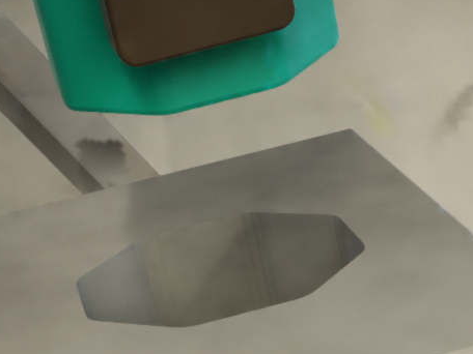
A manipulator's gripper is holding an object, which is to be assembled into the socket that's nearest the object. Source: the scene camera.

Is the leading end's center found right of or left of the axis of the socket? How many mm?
3.1 mm right
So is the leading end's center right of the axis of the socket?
yes
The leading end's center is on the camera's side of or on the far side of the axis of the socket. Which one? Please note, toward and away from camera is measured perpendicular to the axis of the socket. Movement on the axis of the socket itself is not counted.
far side
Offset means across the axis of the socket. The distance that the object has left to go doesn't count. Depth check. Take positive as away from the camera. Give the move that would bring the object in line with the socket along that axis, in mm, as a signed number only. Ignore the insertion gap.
-0.7
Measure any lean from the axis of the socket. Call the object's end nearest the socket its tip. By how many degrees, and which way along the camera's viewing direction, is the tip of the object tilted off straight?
5° away from the camera
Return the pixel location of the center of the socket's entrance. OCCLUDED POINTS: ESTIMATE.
(218, 264)
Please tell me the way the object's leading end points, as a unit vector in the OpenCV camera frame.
[0.16, 0.85, 0.50]
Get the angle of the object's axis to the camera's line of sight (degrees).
72
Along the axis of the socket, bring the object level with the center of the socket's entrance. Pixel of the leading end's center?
(239, 258)
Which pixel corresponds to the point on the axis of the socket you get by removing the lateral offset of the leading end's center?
(173, 67)
